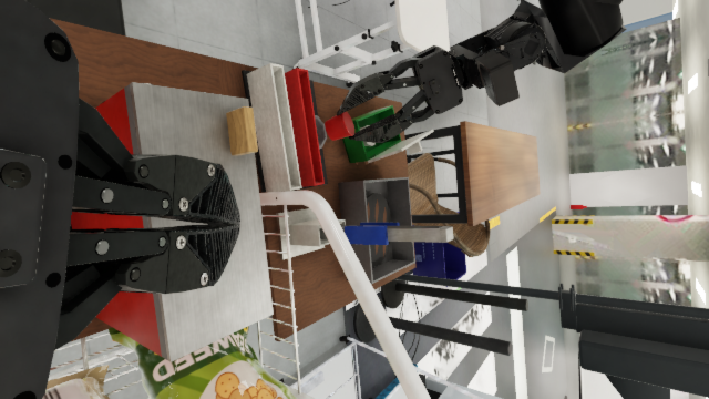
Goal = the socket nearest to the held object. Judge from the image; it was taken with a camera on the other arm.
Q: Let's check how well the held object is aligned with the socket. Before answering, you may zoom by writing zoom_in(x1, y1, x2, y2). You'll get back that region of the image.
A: zoom_in(250, 60, 370, 180)
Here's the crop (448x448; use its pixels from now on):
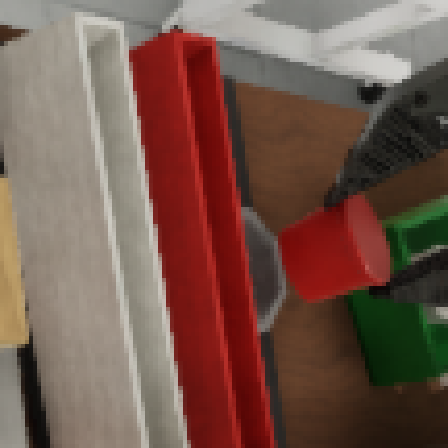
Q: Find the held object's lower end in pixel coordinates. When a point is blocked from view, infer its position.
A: [298, 265]
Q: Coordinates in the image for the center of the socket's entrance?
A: [241, 270]
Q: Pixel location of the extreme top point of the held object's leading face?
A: [284, 228]
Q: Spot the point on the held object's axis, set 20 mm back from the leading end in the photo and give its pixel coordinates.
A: [340, 248]
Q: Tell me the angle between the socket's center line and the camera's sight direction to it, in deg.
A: 46.4
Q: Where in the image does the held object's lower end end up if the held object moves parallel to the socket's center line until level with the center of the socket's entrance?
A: [246, 277]
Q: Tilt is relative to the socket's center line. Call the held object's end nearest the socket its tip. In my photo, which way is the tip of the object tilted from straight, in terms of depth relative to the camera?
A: Toward the camera
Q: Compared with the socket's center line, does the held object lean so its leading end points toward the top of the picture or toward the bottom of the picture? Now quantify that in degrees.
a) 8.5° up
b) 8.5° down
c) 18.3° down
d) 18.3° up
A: b
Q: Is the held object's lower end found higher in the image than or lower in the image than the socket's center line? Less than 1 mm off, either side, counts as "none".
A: lower
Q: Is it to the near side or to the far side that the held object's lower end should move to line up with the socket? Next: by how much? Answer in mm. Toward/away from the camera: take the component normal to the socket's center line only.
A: Unclear from this view: somewhere between 5 mm to the near side and 7 mm to the far side. I'd look again from closer, or from another side.
